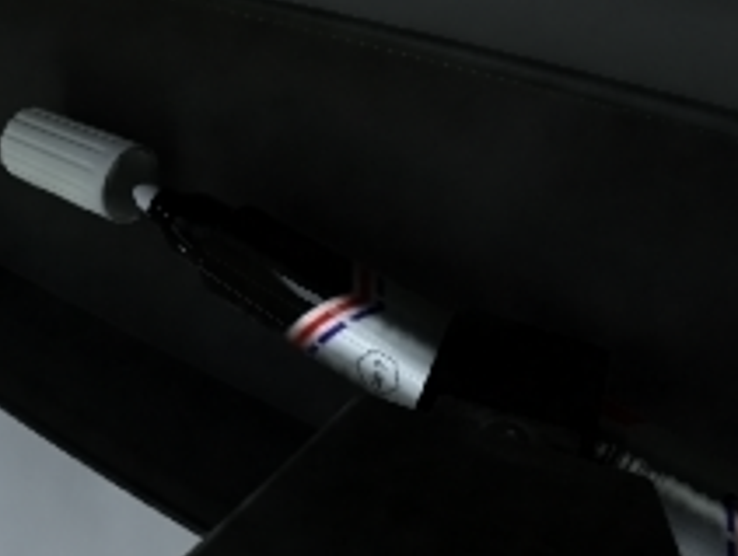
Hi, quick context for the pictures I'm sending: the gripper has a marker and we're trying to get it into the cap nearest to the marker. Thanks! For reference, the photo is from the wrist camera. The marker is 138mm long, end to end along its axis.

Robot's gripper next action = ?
Tilt the marker's back end 8 degrees toward the top of the picture and 4 degrees nearer to the camera, pivoting on its leading end. Shift the marker 1.7 mm further from the camera. Then slide it straight in.
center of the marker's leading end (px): (135,188)
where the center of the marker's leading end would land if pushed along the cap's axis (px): (125,185)
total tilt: 9 degrees
